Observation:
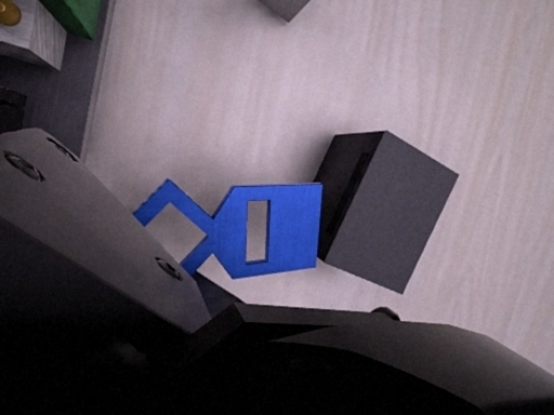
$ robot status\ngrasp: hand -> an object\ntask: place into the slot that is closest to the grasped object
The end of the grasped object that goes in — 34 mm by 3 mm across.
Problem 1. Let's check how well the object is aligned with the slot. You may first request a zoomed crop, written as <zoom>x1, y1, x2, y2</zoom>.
<zoom>120, 40, 440, 360</zoom>
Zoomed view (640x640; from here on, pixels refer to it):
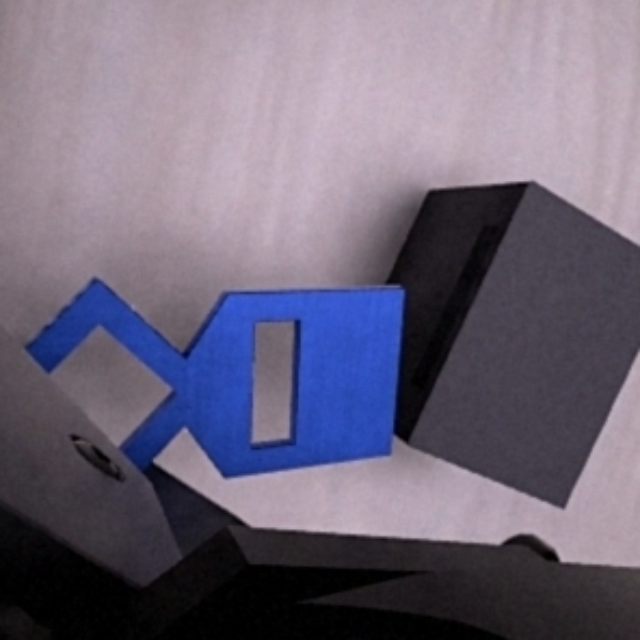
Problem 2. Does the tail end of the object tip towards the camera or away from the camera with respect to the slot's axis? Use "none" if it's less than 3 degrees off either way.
Towards
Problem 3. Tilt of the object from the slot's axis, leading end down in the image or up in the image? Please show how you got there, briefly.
Leading end at (394, 372)
50 mm back along its center line: (135, 394)
If it were straight, that would be at (156, 265)
The difference has a component of 121.0 px down in the image
At about 5.87 px/mm, that's 121.0 / 5.87 = 20.6 mm
Its tail end leans asin(20.6 / 50) = 24° that way, so its leading end points up in the image
Answer: Up
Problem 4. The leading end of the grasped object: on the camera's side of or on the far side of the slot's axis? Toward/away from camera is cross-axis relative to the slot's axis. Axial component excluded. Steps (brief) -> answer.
Leading end at (394, 372), slot at (453, 306)
Gap along the axis ≈ 9.8 mm
Pushed straight in, it lands at (434, 390)
Its miss has a component of 19.9 px towards the camera
Scale that way ≈ 2.47 px/mm
Offset = 19.9 / 2.47 = 8.1 mm
Answer: Camera's side
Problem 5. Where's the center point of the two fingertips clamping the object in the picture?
(72, 420)
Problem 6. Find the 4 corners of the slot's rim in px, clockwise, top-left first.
(483, 225), (499, 225), (422, 390), (409, 383)
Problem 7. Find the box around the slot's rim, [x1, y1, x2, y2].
[409, 225, 499, 390]
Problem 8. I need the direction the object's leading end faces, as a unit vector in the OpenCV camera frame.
[0.91, -0.05, 0.41]
